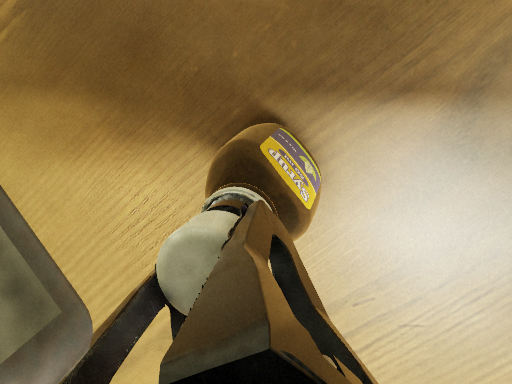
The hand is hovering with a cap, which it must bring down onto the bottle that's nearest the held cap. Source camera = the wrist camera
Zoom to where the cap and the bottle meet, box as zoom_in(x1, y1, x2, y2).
zoom_in(140, 180, 300, 340)
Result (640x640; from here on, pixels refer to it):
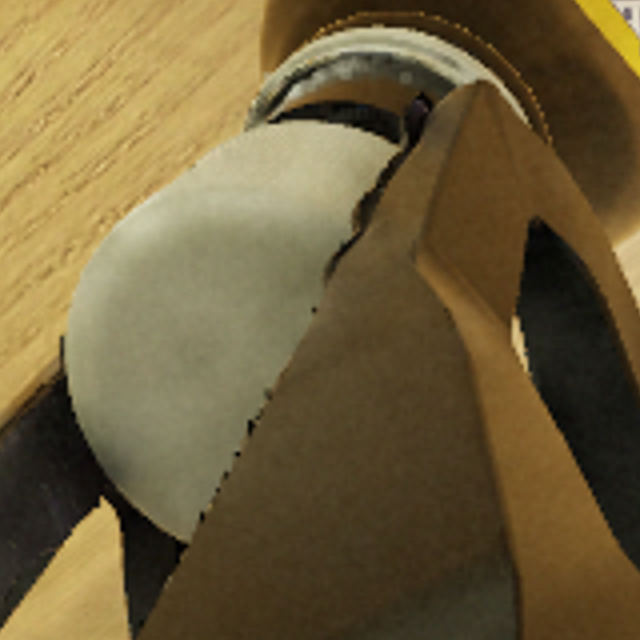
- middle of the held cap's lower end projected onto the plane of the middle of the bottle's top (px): (392, 208)
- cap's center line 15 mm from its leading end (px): (247, 381)
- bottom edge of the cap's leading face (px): (322, 482)
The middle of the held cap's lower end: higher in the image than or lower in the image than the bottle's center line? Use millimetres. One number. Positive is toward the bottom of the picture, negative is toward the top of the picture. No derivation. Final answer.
-2.8
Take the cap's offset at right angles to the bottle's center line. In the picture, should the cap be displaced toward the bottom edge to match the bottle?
Yes
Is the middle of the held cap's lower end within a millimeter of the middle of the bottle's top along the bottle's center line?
no
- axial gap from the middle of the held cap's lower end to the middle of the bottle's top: 19.7 mm
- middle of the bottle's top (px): (348, 234)
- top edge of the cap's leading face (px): (324, 121)
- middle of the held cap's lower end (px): (323, 306)
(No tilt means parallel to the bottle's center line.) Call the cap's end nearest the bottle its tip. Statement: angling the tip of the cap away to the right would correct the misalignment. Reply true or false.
false
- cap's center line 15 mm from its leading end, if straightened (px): (259, 397)
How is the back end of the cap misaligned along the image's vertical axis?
Tilted up
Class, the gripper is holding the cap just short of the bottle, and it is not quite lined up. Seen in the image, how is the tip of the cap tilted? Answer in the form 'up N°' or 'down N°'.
down 4.4°
